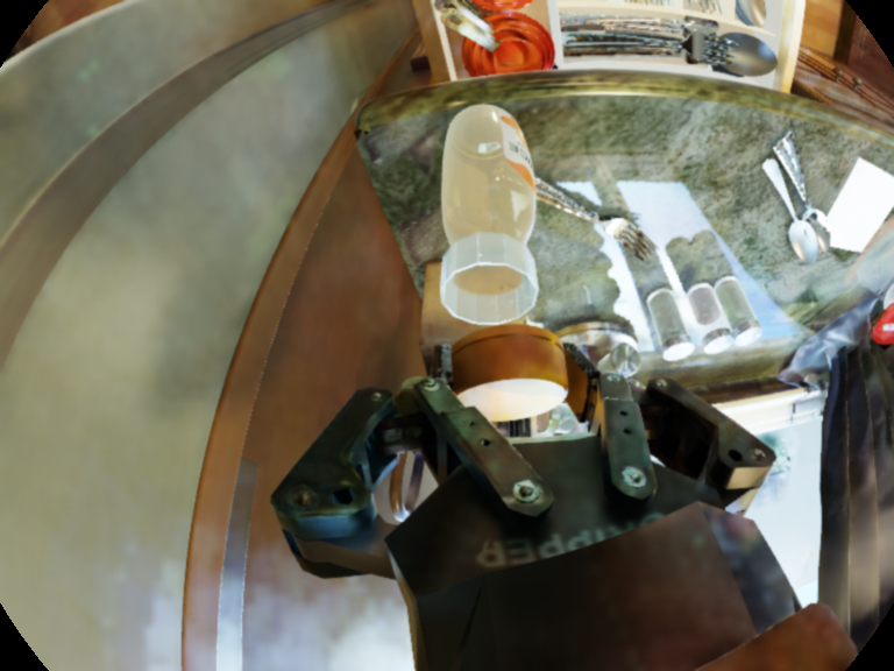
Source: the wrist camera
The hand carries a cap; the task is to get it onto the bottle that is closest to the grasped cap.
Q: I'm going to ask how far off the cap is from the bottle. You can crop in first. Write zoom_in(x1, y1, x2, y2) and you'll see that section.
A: zoom_in(420, 220, 670, 470)
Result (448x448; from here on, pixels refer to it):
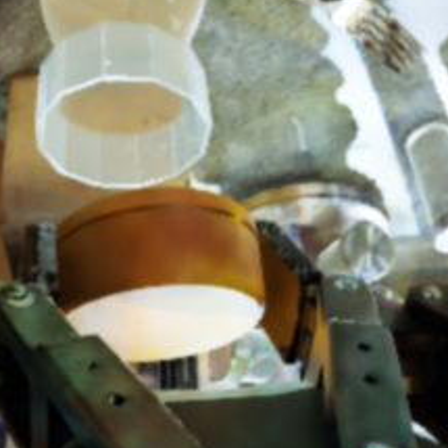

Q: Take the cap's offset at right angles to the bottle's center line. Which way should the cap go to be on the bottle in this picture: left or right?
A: left

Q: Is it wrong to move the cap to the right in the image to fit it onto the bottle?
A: Yes

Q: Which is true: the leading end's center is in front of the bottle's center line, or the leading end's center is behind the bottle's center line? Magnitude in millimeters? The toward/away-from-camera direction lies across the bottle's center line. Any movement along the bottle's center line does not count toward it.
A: 10.2 mm behind

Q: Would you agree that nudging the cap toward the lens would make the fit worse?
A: No

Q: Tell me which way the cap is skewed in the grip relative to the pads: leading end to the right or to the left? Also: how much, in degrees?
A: 1 deg right

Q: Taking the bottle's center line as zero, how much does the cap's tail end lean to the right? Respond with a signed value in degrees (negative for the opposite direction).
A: 3

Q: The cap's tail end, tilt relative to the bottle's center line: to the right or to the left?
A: right
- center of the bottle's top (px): [123, 138]
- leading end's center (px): [152, 243]
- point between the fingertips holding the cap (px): [148, 250]
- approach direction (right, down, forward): [0.04, -0.84, 0.54]
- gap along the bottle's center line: 26.7 mm
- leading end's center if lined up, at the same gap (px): [125, 223]
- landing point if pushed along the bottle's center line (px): [147, 159]
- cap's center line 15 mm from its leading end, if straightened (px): [154, 295]
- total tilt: 3 deg
